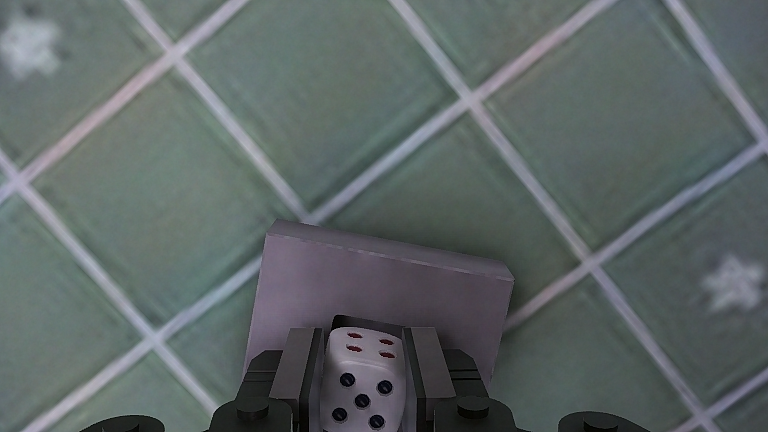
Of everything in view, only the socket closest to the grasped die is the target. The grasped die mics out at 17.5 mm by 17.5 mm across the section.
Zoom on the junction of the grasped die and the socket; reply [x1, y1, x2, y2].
[230, 202, 460, 432]
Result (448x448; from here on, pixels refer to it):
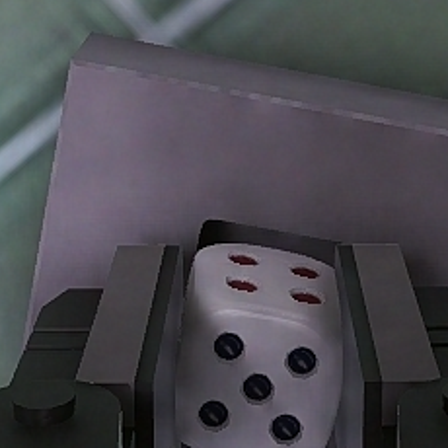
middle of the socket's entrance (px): [281, 326]
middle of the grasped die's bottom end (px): [258, 316]
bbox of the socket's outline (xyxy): [167, 216, 396, 433]
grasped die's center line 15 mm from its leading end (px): [257, 377]
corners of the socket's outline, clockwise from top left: [202, 216], [396, 252], [357, 433], [167, 399]
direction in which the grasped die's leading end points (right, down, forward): [-0.02, -0.23, 0.97]
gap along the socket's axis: 1.2 mm
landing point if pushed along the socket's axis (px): [258, 312]
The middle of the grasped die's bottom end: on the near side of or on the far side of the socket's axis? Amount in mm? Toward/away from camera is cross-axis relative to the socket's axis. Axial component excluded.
near side, 1.6 mm
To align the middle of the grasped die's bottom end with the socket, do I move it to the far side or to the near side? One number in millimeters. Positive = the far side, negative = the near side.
+1.6
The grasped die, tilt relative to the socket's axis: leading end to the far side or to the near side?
near side
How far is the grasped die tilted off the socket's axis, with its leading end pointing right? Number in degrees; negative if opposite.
-1
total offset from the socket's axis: 3.1 mm
